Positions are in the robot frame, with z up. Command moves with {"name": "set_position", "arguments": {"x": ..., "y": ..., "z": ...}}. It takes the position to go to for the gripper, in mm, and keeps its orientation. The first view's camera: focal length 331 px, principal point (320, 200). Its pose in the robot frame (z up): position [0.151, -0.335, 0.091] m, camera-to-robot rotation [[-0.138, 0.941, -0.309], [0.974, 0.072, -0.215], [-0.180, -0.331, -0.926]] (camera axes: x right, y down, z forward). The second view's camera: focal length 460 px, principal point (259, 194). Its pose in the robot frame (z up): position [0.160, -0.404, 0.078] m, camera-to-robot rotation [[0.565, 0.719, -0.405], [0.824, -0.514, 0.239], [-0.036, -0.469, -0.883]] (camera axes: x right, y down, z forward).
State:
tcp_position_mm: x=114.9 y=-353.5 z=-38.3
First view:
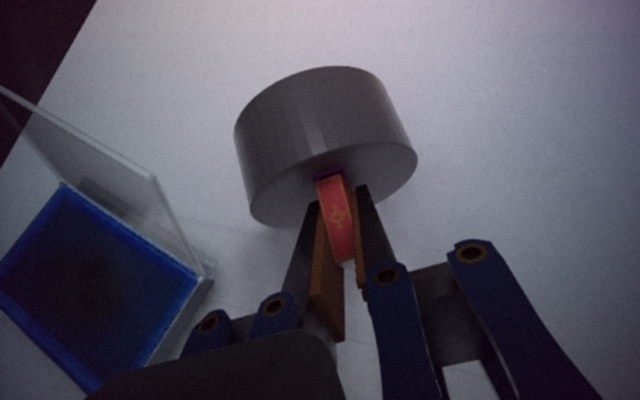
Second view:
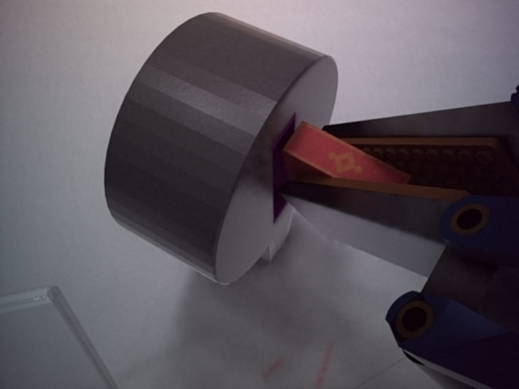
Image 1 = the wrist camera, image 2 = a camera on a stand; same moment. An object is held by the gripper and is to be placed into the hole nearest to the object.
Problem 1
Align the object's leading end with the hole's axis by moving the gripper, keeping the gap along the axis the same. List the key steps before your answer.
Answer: Now at x=114.9 y=-353.5 z=-38.3
Move by x=1.0 y=-2.1 z=-3.8
x: 114.9 + 1.0 = 115.9
y: -353.5 - 2.1 = -355.6
z: -38.3 - 3.8 = -42.1
=> {"name": "set_position", "arguments": {"x": 115.9, "y": -355.6, "z": -42.1}}
